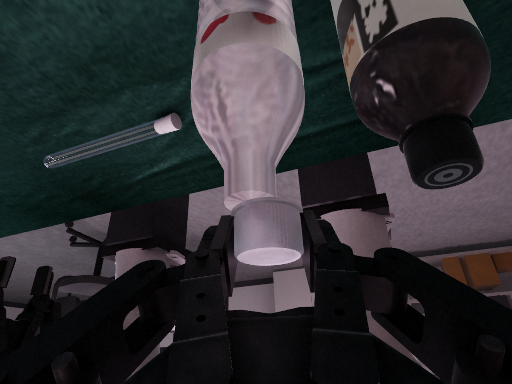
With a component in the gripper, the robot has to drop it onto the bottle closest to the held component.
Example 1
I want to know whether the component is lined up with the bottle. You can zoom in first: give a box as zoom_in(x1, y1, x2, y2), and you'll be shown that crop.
zoom_in(180, 150, 330, 300)
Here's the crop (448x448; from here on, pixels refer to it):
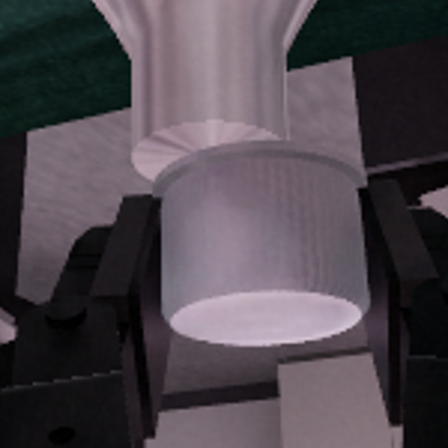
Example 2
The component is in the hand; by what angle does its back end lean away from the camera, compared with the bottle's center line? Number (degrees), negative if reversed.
0
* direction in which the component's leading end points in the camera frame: [-0.03, -0.88, 0.46]
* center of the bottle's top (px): (210, 159)
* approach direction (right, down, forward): [-0.03, -0.88, 0.47]
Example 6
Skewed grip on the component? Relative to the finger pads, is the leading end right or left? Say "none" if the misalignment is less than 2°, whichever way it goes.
none
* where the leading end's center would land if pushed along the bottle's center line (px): (257, 157)
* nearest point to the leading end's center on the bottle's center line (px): (211, 190)
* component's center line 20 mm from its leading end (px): (265, 307)
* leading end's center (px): (259, 187)
